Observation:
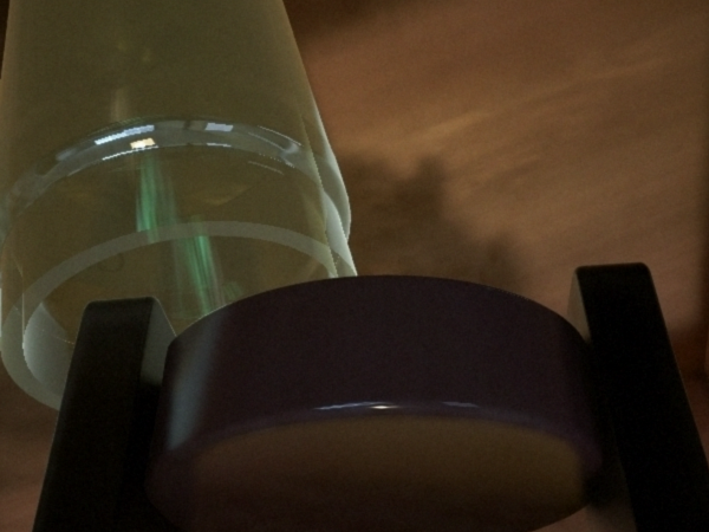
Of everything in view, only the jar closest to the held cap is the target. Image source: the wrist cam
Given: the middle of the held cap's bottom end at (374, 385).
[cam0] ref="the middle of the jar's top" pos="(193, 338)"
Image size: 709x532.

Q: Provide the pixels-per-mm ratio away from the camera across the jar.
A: 5.1

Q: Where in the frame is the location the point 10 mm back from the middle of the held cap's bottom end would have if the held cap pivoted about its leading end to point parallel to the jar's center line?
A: (400, 474)

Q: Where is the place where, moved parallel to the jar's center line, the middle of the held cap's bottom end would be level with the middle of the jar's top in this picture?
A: (350, 301)

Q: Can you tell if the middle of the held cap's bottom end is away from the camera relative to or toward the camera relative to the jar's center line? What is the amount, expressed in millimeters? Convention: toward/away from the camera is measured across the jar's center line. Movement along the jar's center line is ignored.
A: Toward, 0.5 mm

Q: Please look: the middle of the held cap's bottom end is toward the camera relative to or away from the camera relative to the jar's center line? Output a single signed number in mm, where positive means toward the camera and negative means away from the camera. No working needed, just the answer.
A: +0.5

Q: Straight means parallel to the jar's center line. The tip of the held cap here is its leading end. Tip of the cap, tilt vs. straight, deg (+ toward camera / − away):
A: 4°

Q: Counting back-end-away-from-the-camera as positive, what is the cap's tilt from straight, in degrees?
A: 4 degrees

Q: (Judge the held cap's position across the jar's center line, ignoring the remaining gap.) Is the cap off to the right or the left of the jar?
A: It's off to the right.

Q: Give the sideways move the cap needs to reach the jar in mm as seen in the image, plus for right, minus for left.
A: -17.8 mm

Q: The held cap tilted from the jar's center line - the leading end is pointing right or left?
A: Right
